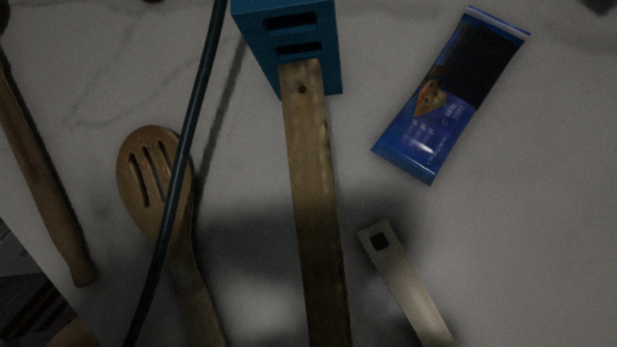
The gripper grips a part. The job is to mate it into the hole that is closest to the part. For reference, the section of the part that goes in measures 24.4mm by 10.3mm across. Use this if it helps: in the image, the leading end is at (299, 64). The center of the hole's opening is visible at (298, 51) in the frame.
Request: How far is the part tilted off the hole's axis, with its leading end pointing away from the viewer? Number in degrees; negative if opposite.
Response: 1
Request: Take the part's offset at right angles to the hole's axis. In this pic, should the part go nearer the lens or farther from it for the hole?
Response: Farther
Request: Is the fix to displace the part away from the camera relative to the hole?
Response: Yes
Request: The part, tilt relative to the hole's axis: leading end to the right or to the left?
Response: left
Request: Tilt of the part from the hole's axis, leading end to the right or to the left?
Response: left
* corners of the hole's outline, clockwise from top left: (272, 47), (320, 40), (323, 54), (278, 60)
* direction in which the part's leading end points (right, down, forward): [-0.11, -0.97, 0.22]
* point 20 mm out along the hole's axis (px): (300, 80)
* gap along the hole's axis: 0.0128 m
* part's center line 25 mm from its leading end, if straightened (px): (301, 104)
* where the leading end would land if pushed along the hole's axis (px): (298, 45)
